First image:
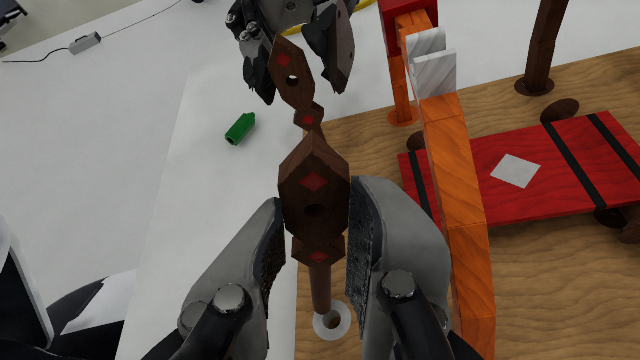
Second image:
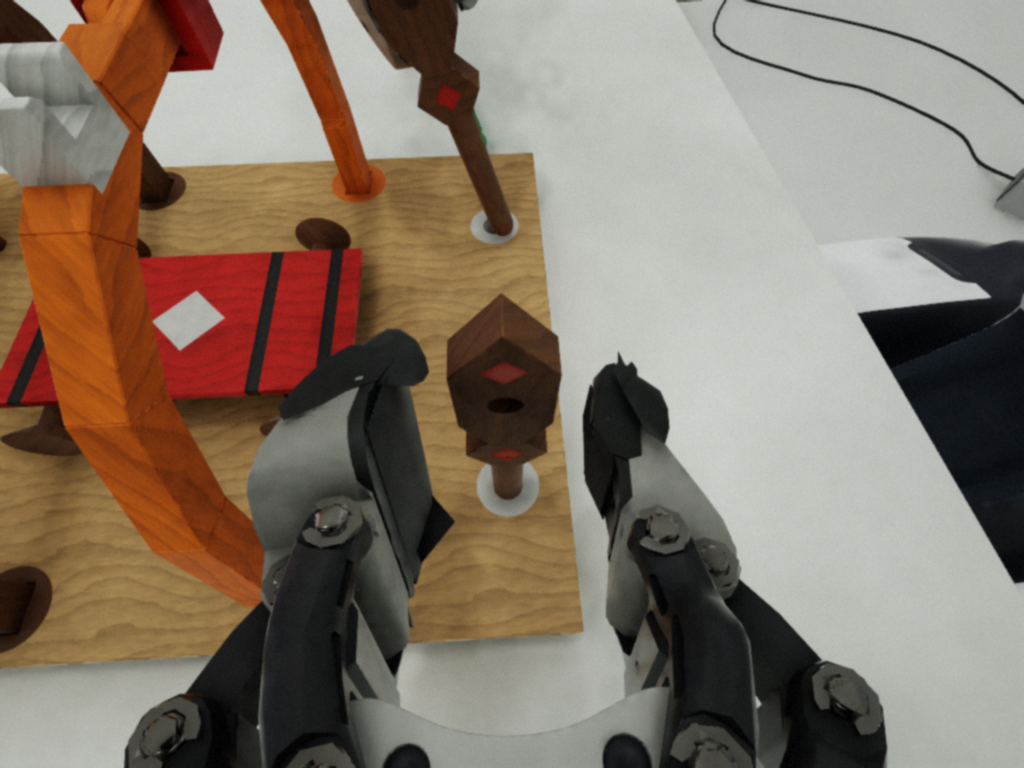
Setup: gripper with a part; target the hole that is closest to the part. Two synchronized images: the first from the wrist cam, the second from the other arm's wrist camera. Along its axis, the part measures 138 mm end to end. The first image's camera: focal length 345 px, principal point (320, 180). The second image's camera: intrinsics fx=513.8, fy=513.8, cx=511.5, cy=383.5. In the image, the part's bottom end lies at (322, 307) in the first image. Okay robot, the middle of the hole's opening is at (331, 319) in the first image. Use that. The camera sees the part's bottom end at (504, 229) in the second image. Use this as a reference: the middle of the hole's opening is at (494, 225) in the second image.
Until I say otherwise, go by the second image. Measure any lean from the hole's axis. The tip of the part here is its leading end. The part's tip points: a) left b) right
b
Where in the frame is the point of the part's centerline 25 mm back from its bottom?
(489, 190)
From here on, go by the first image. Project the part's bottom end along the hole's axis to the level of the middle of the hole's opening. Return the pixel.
(323, 309)
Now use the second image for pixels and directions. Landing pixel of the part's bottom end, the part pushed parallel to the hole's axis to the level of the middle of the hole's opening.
(504, 234)
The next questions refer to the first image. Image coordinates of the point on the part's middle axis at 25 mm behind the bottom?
(321, 291)
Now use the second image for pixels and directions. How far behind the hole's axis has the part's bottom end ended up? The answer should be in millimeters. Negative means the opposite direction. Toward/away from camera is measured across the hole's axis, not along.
-6.1
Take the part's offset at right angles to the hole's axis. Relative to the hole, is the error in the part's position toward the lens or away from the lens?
Toward the lens
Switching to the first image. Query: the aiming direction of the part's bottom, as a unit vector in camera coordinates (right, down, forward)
[0.03, 0.65, 0.76]
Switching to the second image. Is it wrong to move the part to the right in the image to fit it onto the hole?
Yes
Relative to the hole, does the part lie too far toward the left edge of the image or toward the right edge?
It lies too far toward the right edge.
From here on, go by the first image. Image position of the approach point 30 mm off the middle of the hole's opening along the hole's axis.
(316, 300)
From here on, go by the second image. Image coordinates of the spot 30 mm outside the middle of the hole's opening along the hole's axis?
(492, 176)
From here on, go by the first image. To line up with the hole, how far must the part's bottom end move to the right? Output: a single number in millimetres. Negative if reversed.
4.8
